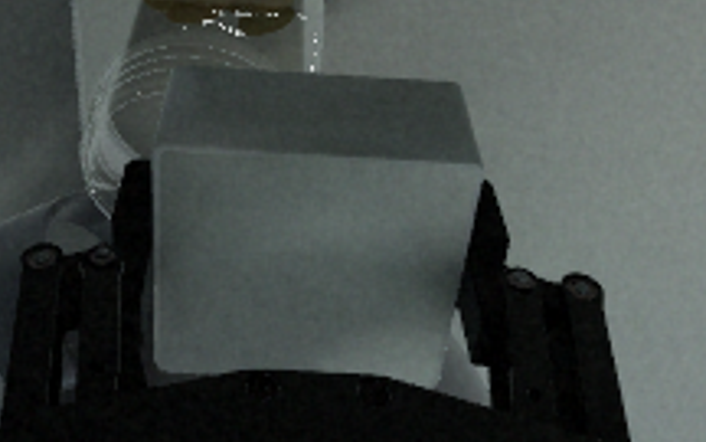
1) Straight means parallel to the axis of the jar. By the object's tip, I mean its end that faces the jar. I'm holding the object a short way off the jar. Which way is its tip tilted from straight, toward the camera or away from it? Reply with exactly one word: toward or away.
away
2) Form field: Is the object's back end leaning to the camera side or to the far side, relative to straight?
The back end leans 2.6° to the camera side.
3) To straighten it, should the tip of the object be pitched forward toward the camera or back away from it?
The tip should be pitched forward toward the camera.
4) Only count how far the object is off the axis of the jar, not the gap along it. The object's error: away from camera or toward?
Toward the camera.
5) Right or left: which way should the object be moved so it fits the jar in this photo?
left
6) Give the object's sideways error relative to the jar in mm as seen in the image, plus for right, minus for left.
+25.8 mm
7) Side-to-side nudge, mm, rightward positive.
-25.8 mm
